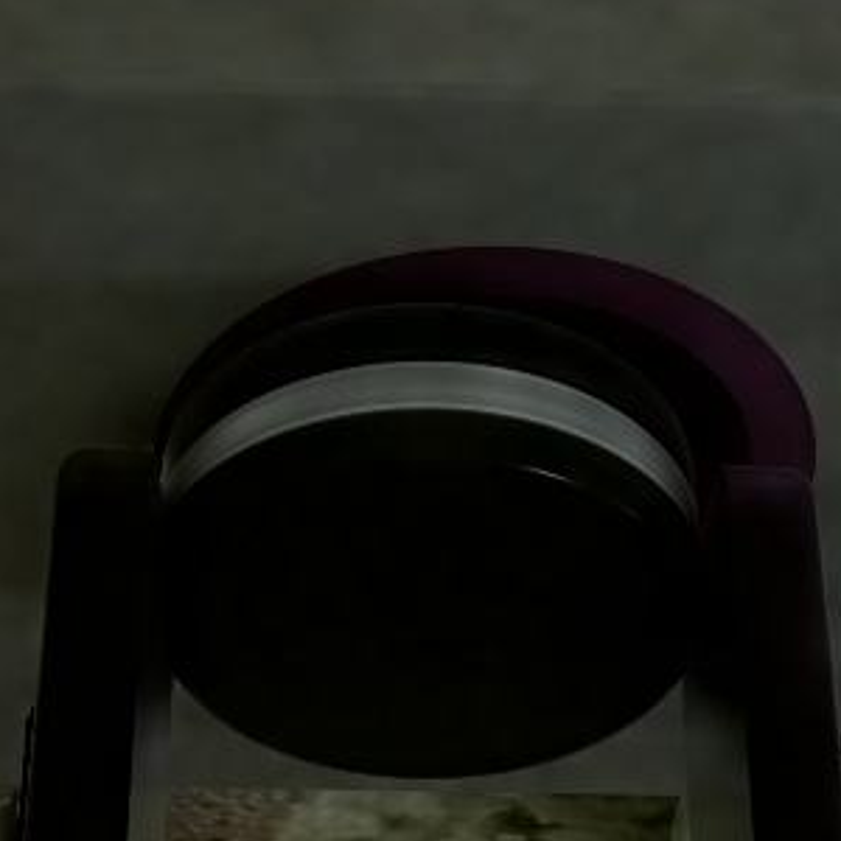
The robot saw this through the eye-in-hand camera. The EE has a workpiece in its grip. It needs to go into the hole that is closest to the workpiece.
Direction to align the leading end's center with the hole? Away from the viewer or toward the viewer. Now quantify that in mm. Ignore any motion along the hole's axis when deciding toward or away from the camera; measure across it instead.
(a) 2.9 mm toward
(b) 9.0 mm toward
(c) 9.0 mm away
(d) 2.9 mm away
d
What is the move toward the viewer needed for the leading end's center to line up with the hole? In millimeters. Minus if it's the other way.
-2.9
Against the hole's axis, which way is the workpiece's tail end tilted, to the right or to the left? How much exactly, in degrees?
Left, 0.6 degrees
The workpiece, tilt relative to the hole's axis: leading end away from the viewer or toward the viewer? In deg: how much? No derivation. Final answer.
Away, 0.5 degrees
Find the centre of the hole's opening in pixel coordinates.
(484, 483)
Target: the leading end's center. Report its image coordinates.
(428, 485)
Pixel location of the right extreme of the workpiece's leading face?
(692, 482)
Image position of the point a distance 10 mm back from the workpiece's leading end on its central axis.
(427, 590)
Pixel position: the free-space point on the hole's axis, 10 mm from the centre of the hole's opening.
(487, 587)
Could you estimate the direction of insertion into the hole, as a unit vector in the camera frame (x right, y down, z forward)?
[-0.01, -0.78, 0.63]
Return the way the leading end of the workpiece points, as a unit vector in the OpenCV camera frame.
[0.00, -0.77, 0.64]
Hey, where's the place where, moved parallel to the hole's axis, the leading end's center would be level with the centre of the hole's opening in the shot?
(427, 460)
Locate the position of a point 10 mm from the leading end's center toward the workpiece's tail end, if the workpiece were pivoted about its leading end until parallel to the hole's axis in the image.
(428, 591)
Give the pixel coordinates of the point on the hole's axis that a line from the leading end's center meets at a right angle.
(484, 508)
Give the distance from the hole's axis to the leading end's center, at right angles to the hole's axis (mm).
5.2 mm
